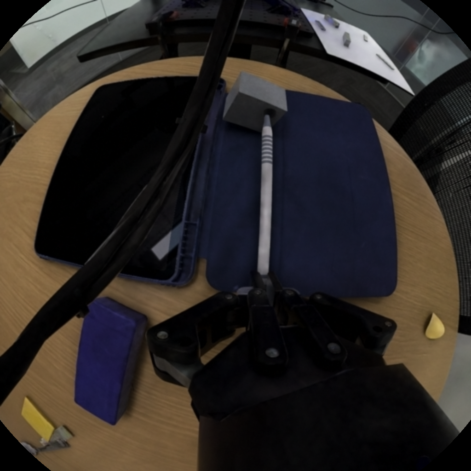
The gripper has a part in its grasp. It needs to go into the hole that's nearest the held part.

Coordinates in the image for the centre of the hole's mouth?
(269, 113)

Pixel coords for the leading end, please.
(266, 115)

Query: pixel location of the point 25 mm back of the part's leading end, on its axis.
(267, 138)

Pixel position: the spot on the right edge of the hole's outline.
(276, 113)

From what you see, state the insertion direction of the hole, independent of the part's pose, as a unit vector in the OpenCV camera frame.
[0.08, -0.98, 0.20]

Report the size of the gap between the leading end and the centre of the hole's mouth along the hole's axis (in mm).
7.6

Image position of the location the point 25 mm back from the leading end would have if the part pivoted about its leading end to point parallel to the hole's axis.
(266, 135)

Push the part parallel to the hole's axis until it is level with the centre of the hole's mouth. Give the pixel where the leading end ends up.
(266, 109)

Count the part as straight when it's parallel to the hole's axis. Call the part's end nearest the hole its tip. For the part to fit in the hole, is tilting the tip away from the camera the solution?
Yes

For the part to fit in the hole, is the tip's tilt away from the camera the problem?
No

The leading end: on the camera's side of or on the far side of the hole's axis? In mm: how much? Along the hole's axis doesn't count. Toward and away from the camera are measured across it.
4.6 mm to the camera's side

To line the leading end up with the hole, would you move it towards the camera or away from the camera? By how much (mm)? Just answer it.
4.6 mm away
